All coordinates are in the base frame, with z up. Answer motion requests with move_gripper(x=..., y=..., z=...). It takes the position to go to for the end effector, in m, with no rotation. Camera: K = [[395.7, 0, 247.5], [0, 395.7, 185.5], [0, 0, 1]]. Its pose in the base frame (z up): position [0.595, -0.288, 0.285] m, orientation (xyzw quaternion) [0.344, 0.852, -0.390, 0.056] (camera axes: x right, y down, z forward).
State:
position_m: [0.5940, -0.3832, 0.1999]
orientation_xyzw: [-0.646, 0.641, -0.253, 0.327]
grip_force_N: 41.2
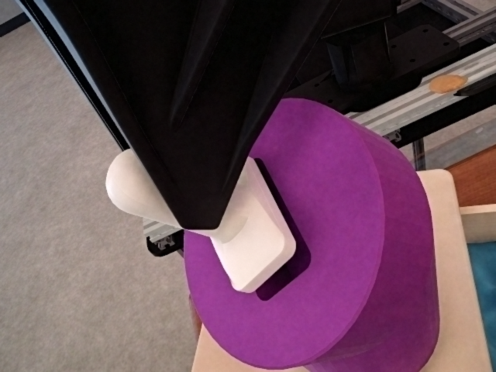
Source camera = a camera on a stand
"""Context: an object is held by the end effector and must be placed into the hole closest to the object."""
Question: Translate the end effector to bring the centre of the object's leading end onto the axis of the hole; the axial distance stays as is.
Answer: move_gripper(x=0.5949, y=-0.3829, z=0.1993)
